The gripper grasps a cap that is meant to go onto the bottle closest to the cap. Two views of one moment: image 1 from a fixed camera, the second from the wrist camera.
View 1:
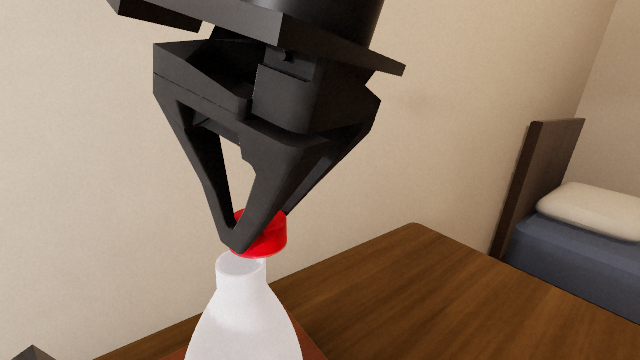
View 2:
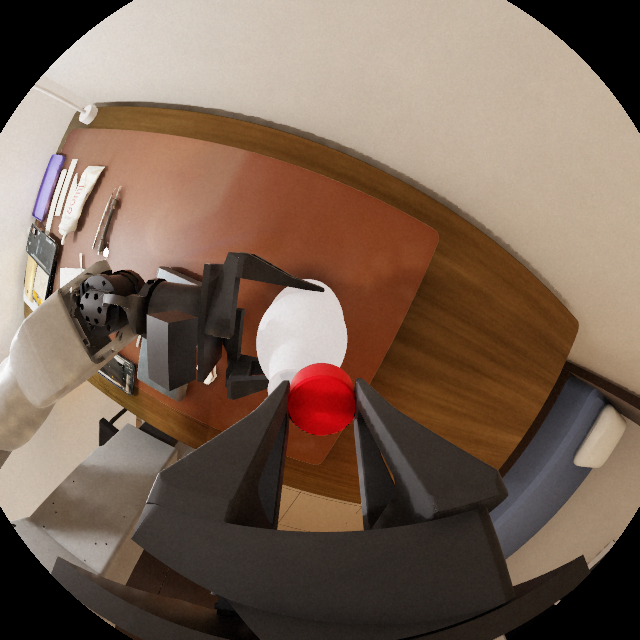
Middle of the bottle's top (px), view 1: [241, 260]
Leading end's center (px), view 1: [258, 242]
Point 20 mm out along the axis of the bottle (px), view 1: [239, 225]
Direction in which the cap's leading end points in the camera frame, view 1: [-0.04, 0.95, 0.32]
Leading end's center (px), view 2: [321, 392]
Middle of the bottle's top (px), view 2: [292, 391]
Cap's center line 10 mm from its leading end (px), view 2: [321, 402]
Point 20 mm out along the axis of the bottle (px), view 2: [288, 413]
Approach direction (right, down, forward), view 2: [-0.01, -0.20, 0.98]
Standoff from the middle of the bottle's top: 2.7 mm
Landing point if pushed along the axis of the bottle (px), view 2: [321, 390]
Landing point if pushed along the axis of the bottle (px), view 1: [258, 246]
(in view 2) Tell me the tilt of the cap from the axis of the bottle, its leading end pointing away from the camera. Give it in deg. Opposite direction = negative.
1
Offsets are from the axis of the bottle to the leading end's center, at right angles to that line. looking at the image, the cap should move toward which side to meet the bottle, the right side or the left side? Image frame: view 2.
the left side
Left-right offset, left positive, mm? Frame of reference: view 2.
-14.3 mm
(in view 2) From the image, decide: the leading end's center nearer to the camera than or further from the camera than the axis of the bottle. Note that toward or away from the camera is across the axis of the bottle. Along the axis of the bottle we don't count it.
Nearer
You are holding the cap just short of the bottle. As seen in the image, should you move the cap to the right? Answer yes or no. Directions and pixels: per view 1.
No
